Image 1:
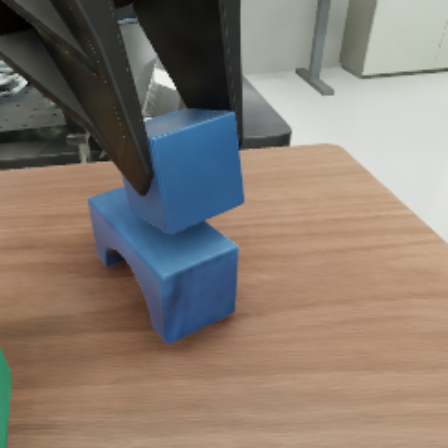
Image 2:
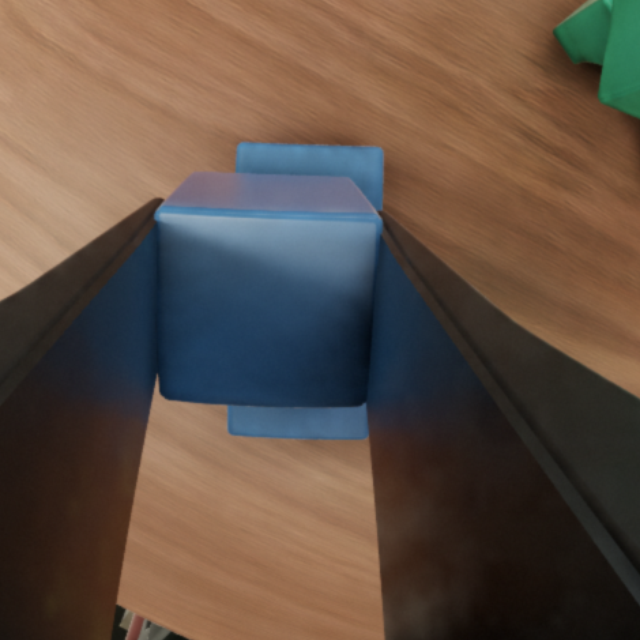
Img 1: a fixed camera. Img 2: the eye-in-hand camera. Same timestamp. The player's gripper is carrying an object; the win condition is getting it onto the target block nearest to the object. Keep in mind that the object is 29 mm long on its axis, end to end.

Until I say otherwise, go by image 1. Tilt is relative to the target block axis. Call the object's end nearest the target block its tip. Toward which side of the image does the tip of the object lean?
Right

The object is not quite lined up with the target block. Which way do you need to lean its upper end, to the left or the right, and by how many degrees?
To the right, 7°

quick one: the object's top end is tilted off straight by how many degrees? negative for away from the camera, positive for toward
-8°

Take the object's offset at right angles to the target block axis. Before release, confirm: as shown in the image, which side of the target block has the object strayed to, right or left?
Right

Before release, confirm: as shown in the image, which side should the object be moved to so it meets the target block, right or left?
Left

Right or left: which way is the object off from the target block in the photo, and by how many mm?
Right, 11.0 mm

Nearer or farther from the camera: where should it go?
farther
